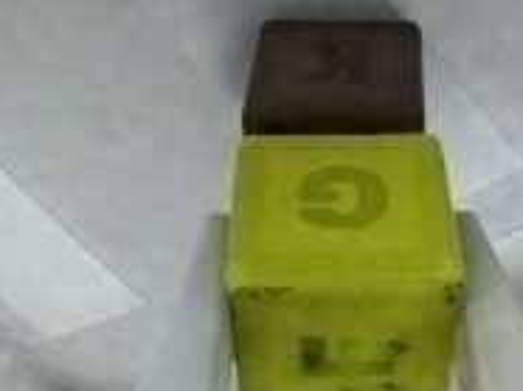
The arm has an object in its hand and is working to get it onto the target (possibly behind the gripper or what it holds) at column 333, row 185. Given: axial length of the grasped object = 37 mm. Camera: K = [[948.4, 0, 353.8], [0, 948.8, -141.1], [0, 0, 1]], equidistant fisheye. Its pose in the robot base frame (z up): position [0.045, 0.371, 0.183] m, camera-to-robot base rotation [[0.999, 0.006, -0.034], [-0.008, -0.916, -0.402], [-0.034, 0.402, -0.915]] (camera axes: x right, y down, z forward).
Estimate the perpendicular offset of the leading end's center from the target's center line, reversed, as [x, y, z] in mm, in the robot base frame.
[-1.8, -7.7, 0.0]
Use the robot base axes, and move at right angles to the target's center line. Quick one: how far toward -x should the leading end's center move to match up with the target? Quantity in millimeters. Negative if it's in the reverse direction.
2
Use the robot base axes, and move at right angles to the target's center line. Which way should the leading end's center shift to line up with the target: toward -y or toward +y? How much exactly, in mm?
-y, 8 mm
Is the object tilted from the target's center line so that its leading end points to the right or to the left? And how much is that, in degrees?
left, 4 degrees
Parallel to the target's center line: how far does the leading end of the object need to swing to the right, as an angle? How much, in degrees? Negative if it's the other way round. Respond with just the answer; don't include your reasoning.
4
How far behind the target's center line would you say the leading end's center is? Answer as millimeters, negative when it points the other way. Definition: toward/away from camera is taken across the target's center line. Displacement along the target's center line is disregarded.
-8
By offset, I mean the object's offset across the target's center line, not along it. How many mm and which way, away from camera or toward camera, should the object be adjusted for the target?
8 mm away from the camera.
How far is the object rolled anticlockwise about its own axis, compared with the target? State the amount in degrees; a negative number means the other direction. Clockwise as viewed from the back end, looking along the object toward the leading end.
-1
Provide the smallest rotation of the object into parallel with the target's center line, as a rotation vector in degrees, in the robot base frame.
[1, -4, 0]
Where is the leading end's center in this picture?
(338, 201)
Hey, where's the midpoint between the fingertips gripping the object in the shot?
(340, 247)
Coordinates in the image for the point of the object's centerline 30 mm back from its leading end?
(343, 323)
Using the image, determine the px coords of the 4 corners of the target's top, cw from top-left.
(241, 117), (422, 121), (417, 244), (254, 240)
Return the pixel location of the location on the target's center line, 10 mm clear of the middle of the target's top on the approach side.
(331, 219)
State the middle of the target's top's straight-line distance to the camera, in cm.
19.7 cm
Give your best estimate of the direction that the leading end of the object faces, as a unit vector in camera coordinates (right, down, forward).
[-0.04, -0.39, 0.92]
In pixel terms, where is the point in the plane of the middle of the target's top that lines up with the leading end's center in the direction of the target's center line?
(341, 158)
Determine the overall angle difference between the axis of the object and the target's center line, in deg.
4 degrees
